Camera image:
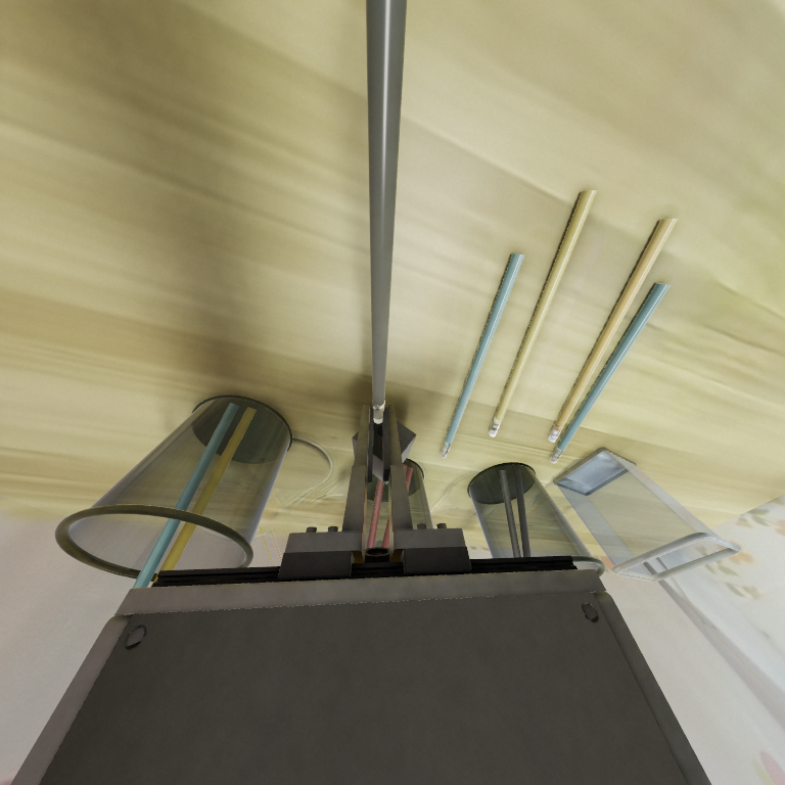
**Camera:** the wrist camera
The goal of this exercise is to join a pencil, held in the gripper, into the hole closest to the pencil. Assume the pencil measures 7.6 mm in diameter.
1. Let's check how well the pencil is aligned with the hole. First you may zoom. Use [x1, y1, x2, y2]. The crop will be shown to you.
[300, 370, 410, 480]
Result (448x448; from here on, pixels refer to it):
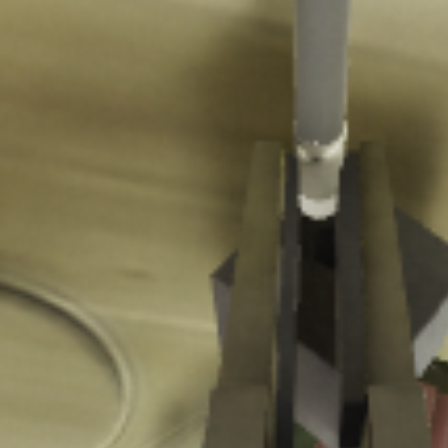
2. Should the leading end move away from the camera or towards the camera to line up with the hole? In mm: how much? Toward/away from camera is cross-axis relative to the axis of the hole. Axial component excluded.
away, 1.2 mm
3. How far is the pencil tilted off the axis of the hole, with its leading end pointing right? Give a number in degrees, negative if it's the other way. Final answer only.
+2
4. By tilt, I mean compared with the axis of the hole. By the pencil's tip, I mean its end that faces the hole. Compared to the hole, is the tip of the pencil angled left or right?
Right.
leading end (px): x=318, y=202
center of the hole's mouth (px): x=333, y=246
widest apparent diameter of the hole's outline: 47 px
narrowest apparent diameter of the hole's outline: 42 px
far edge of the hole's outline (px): x=335, y=225
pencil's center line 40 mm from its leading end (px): x=321, y=51
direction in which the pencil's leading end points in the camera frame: [-0.06, 0.59, 0.80]
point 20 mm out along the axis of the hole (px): x=340, y=192
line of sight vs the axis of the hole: 26°
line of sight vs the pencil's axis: 30°
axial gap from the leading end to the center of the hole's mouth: 18.0 mm
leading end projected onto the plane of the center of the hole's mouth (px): x=314, y=250
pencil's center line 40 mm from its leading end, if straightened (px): x=331, y=54
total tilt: 2°
